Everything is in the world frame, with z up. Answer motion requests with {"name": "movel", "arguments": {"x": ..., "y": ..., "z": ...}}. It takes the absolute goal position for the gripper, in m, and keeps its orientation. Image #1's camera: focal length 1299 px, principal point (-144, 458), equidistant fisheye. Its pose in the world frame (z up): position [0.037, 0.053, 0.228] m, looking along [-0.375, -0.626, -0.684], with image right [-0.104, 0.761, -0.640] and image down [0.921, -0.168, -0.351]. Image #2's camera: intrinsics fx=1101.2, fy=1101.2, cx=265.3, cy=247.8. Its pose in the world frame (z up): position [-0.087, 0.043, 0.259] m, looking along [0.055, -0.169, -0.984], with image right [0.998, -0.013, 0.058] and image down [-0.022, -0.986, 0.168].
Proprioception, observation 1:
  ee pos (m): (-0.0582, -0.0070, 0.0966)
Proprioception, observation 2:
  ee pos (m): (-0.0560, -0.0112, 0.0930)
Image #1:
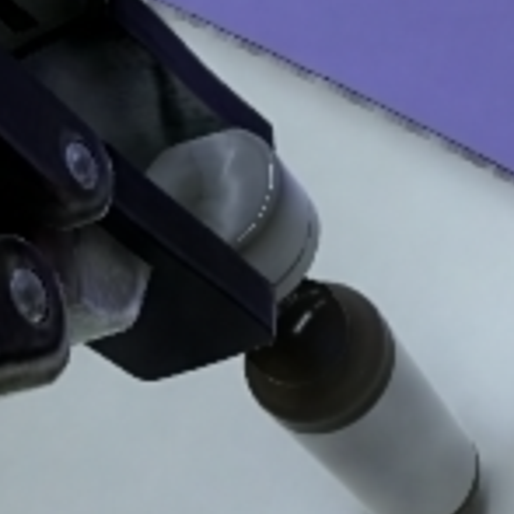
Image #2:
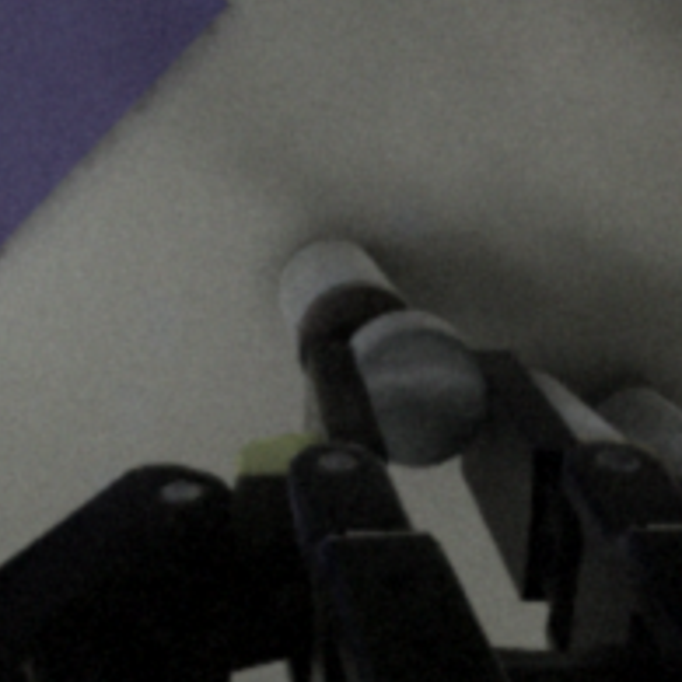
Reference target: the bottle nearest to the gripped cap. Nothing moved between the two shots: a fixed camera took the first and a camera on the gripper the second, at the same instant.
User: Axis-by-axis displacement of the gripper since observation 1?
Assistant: (0.0022, -0.0042, -0.0036)
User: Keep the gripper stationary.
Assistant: {"name": "movel", "arguments": {"x": -0.0560, "y": -0.0112, "z": 0.0930}}
